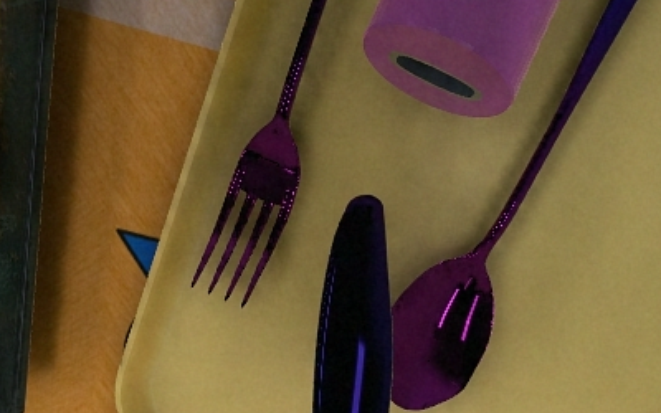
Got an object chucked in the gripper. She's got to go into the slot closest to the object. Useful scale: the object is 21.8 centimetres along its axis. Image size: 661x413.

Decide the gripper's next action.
Swing the object's rear end 20° left, pivoting on its leading end. Move the object 3 mm right and 4 mm away from the camera. Then guide it straight in.
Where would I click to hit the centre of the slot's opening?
(435, 77)
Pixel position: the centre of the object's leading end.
(366, 194)
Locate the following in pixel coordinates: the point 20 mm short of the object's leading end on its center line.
(359, 283)
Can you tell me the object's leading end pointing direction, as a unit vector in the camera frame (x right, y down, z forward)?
[0.08, -1.00, -0.06]
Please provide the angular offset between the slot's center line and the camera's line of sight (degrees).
67°
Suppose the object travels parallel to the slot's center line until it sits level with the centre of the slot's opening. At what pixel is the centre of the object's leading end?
(424, 64)
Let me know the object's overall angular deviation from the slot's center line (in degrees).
20°
